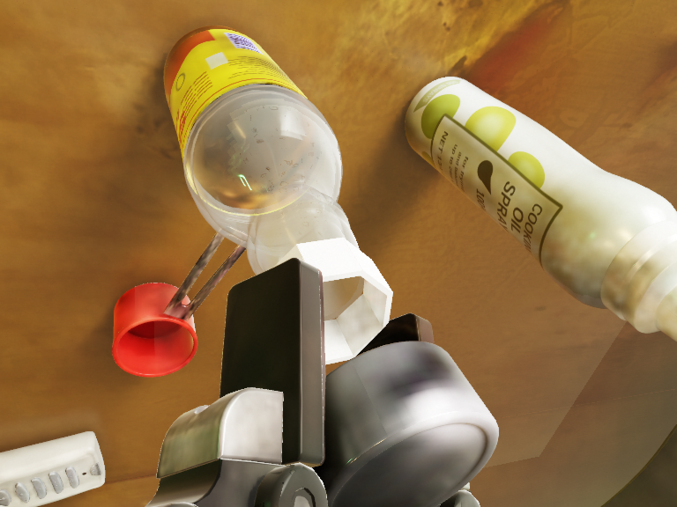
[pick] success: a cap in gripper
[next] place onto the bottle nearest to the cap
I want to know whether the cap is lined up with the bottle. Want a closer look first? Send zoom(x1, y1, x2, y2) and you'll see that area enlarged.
zoom(200, 197, 510, 507)
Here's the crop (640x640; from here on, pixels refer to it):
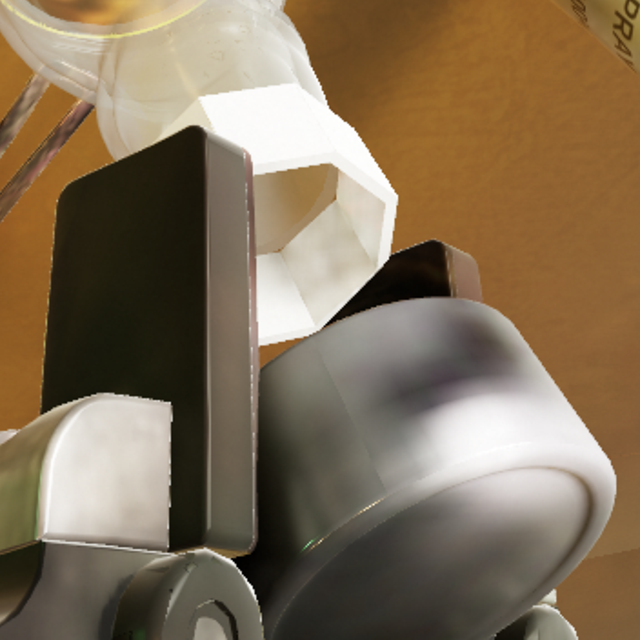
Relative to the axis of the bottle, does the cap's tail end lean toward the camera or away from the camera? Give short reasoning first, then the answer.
Leading end at (357, 422)
10 mm back along its center line: (402, 512)
If it were straight, that would be at (398, 510)
The difference has a component of 4.0 px away from the camera
At about 5.86 px/mm, that's 4.0 / 5.86 = 0.7 mm
Its tail end leans asin(0.7 / 10) = 4° that way, so its leading end points toward the camera
Answer: Away
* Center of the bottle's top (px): (278, 257)
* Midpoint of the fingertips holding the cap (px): (289, 222)
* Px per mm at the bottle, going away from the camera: 6.1
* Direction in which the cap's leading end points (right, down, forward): [-0.36, -0.59, 0.72]
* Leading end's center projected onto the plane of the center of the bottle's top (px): (278, 256)
